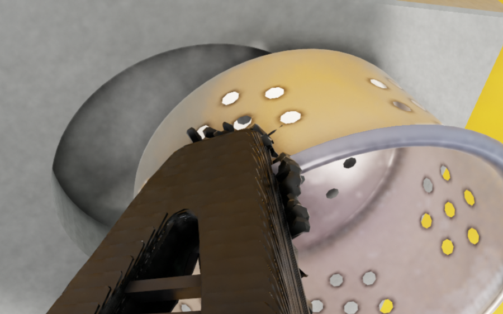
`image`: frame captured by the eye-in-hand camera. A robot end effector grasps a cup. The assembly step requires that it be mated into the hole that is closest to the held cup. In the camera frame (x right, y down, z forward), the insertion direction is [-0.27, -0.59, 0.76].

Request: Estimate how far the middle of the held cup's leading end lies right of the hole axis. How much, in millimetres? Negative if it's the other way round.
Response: 15
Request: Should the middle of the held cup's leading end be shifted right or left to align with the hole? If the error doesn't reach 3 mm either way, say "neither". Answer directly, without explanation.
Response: Left
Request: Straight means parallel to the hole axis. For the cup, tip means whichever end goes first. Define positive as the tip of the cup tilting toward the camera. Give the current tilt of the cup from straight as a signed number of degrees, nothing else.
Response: 5
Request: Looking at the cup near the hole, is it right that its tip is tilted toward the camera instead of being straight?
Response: Yes
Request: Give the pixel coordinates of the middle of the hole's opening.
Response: [202, 177]
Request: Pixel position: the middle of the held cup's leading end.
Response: [274, 170]
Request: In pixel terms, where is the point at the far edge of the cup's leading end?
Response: [305, 251]
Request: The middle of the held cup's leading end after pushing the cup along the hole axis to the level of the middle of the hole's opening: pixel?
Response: [262, 147]
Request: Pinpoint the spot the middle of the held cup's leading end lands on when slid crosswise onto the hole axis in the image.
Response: [211, 201]
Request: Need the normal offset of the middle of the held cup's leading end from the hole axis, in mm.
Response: 15 mm
